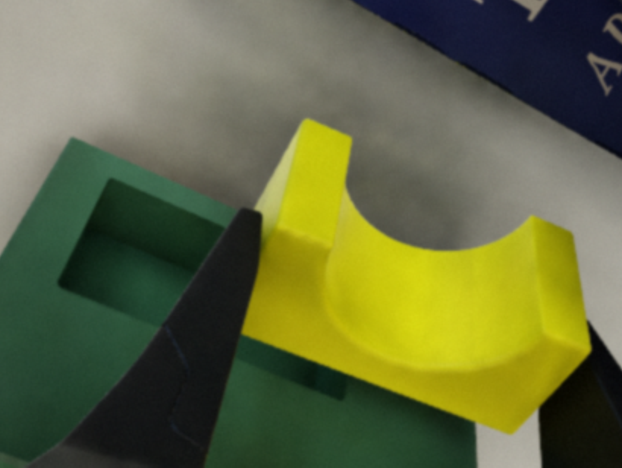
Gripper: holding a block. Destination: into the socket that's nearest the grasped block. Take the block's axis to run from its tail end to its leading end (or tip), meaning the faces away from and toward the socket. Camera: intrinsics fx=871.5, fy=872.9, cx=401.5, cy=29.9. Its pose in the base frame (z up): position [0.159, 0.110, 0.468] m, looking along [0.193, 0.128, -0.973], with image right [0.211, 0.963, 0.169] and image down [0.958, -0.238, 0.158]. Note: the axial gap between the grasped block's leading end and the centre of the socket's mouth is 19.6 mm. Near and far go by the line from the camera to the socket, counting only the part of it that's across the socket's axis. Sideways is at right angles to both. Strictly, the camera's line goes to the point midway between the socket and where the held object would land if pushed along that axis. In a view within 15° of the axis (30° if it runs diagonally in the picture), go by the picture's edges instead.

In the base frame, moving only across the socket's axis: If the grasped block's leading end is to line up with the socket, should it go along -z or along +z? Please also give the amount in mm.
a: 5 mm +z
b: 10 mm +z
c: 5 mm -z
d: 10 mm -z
d

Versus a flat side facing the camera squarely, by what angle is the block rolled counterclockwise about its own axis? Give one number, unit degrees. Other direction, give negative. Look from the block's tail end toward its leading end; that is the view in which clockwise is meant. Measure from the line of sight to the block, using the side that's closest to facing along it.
23

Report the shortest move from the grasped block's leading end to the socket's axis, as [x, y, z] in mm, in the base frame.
[-21.3, -17.4, -10.3]

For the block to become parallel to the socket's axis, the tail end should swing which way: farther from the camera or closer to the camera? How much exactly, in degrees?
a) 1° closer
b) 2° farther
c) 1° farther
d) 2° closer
b

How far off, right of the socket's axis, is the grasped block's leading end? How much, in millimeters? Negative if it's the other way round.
29

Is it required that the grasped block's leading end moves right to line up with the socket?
No

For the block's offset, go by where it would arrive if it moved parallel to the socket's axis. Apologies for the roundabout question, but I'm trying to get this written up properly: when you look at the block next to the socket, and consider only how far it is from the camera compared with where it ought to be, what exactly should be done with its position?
Move it farther from the camera

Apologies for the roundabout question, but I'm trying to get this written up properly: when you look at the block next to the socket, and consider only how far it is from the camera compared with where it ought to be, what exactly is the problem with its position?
It's too close to the camera

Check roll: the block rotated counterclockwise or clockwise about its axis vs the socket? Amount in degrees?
1° clockwise

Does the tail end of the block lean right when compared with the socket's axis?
No
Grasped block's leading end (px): (376, 321)
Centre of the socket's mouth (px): (222, 285)
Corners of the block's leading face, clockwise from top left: (251, 212), (505, 314), (512, 438), (216, 328)
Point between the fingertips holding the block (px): (399, 278)
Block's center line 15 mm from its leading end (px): (410, 273)
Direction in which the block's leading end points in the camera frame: [-0.44, 0.76, 0.48]
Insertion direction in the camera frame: [-0.50, 0.74, 0.45]
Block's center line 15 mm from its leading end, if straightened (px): (414, 274)
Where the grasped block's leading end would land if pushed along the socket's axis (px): (329, 376)
